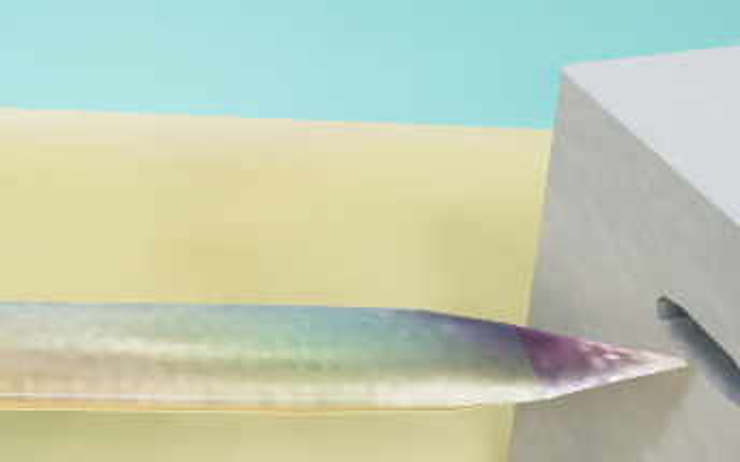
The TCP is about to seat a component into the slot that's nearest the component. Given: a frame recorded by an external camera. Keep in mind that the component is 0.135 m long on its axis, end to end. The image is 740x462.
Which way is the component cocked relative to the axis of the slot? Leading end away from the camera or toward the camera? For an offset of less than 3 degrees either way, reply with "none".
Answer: Toward
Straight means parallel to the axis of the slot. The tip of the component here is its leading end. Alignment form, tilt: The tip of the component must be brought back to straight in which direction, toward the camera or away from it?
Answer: The tip must be brought back 10° away from the camera.
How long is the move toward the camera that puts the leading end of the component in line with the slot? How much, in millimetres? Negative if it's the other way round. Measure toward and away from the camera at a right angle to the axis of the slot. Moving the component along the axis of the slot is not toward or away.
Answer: 1
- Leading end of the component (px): (685, 362)
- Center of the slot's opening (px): (702, 350)
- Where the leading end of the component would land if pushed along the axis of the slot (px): (701, 360)
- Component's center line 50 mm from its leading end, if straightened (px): (183, 432)
